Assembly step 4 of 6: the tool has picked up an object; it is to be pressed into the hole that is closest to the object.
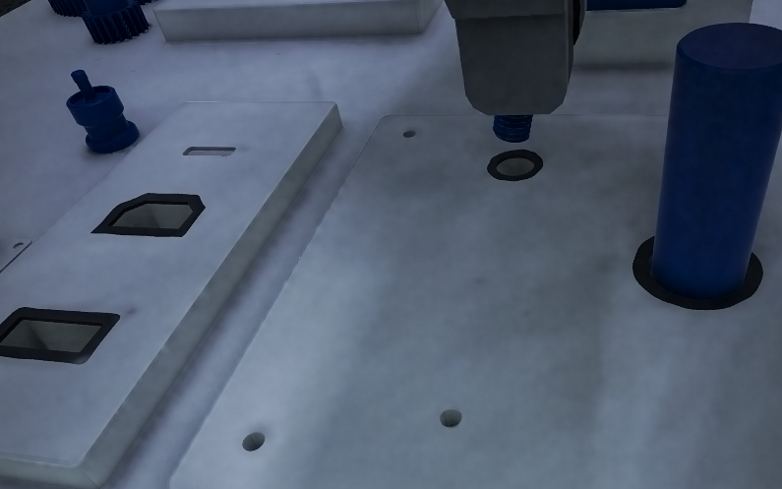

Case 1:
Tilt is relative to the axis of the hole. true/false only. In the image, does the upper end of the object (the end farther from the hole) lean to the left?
false
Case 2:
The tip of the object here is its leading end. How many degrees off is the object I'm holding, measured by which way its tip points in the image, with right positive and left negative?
-11°
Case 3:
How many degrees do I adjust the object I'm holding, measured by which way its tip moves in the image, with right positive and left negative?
11°
